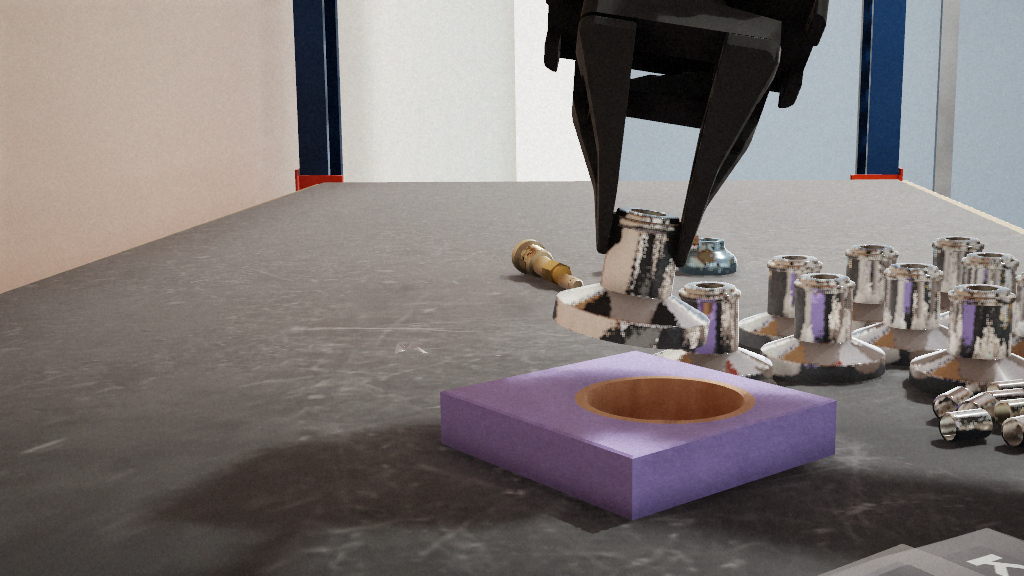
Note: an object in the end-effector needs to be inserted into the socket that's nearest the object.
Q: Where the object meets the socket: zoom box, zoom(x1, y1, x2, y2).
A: zoom(450, 140, 810, 500)
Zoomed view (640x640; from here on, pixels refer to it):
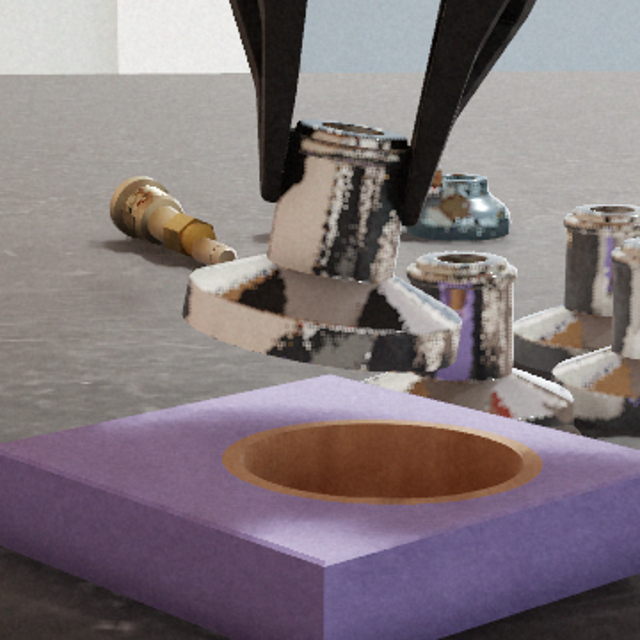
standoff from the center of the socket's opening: 24.9 mm
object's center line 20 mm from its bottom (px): (334, 239)
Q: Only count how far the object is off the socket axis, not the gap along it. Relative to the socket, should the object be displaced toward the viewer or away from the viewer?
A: Toward the viewer
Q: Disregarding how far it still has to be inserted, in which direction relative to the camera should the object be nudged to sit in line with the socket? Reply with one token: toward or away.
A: toward
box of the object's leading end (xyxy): [182, 300, 455, 373]
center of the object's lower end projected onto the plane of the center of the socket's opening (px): (318, 452)
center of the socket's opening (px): (380, 458)
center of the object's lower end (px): (318, 334)
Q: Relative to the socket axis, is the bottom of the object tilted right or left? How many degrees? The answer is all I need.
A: 9° left
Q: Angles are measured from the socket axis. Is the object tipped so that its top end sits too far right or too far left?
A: right
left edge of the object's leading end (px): (182, 312)
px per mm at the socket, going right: 4.9
